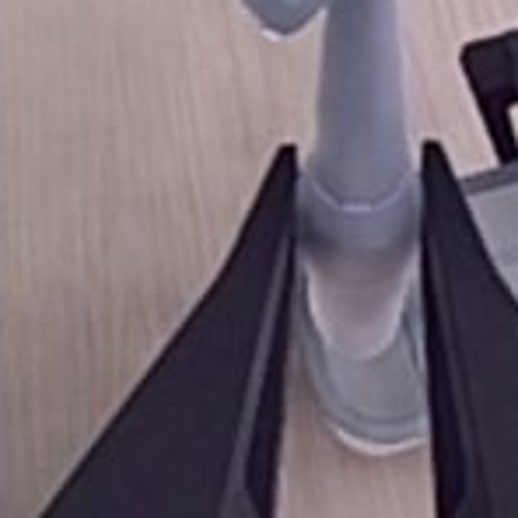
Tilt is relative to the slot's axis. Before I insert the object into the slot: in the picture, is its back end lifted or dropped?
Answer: Dropped

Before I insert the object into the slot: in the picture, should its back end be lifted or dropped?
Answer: Lifted

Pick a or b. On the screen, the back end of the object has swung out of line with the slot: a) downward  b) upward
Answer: a

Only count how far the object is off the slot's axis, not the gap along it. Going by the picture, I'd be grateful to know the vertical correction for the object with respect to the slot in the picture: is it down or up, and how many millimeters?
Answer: Up, 1.8 mm

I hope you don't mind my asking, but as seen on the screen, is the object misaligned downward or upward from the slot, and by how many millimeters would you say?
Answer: Downward, 1.8 mm
